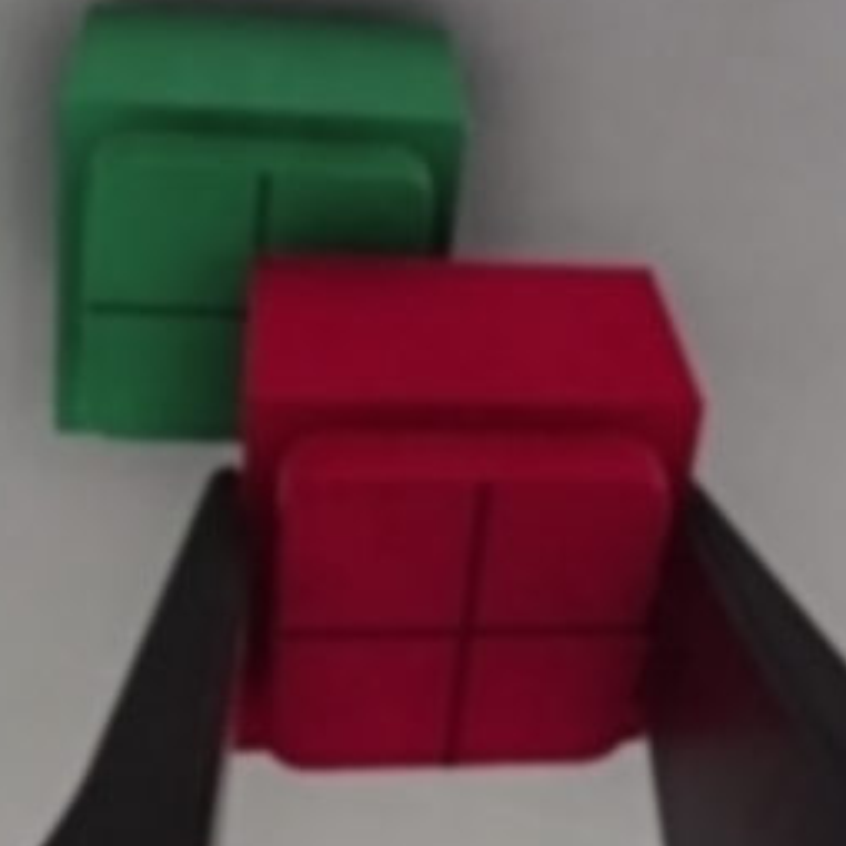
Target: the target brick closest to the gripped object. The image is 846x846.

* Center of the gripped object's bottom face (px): (439, 425)
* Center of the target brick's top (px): (254, 314)
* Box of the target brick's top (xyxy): [77, 156, 439, 452]
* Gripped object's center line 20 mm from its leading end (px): (461, 592)
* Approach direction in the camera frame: [-0.16, -0.42, 0.89]
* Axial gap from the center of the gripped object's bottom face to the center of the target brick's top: 1.5 mm
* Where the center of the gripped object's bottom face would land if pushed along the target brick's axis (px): (438, 414)

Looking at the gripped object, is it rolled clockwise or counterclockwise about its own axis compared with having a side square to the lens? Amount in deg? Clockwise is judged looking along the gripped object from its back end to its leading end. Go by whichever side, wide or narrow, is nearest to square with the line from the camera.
Clockwise, 11°

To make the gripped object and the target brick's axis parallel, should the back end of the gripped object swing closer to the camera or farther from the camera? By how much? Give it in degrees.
Farther, 1°

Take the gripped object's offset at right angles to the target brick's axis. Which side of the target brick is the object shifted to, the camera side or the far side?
The far side, 11.2 mm.

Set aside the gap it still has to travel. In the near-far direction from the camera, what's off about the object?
It's too far from the camera.
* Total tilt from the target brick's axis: 1°
